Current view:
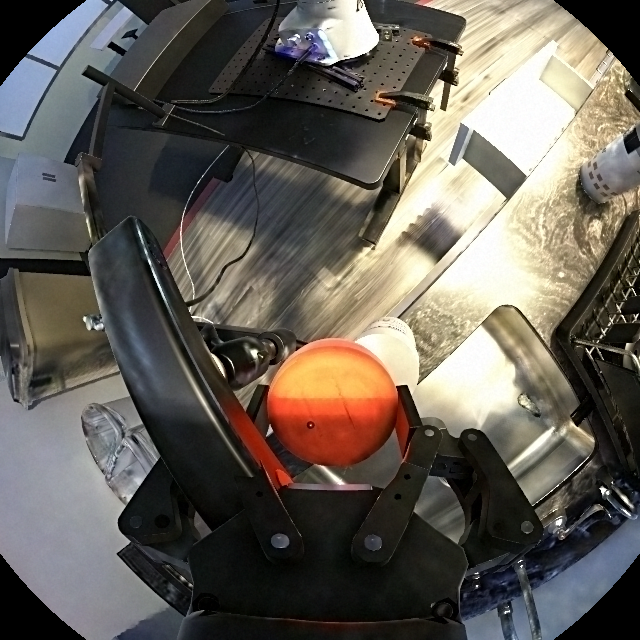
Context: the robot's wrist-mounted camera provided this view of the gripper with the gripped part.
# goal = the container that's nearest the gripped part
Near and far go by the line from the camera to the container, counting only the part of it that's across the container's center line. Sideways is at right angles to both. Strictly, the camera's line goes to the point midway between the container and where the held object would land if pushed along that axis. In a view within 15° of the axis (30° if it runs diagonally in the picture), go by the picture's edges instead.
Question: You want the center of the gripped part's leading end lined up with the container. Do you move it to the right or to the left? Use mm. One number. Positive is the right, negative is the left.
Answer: 23.3
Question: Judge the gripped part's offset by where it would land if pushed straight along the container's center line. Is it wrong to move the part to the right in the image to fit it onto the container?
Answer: No
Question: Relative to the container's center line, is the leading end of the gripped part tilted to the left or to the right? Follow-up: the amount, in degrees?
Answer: 12 degrees left
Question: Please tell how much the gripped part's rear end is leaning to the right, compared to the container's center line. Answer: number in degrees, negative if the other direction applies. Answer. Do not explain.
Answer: 12
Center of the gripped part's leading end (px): (333, 393)
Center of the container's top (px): (379, 373)
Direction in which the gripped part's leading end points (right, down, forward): [0.07, -0.10, 0.99]
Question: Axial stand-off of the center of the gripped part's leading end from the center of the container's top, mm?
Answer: Hard to tell at this size: probably 36 to 59 mm. A closer look would help.
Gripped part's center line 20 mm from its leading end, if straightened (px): (325, 405)
